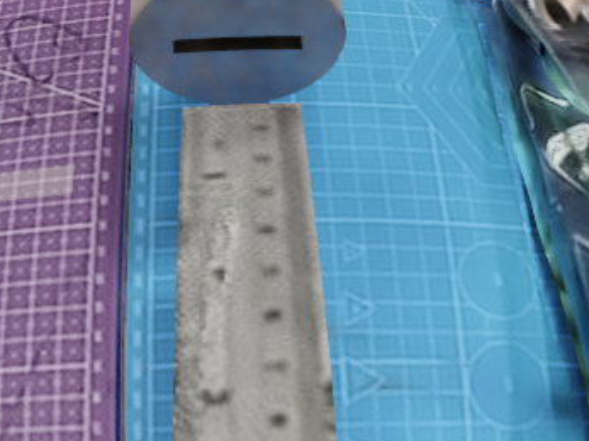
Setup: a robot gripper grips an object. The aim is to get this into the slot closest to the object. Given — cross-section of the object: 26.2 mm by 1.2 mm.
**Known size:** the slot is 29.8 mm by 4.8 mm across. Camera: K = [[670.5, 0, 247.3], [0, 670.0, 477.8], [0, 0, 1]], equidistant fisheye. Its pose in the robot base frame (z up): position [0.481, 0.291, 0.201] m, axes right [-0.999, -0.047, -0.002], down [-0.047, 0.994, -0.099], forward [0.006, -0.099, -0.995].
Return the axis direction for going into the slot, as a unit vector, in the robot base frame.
[0.08, -1.00, 0.00]

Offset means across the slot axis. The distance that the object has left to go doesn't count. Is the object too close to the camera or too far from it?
Too far

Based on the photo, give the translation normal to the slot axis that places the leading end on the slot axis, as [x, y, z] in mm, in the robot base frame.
[0.3, 0.0, 4.1]

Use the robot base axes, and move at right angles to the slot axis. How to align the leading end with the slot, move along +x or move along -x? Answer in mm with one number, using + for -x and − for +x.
0

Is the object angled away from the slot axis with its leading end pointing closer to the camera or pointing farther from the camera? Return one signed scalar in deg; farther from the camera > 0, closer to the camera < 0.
+13.2
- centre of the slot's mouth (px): (237, 43)
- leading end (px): (241, 106)
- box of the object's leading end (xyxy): [182, 102, 300, 111]
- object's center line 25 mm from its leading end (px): (244, 183)
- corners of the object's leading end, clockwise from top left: (182, 107), (300, 102), (300, 106), (183, 111)
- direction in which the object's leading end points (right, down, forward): [-0.03, -0.95, 0.32]

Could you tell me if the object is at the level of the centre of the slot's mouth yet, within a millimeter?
no
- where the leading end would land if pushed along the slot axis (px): (239, 54)
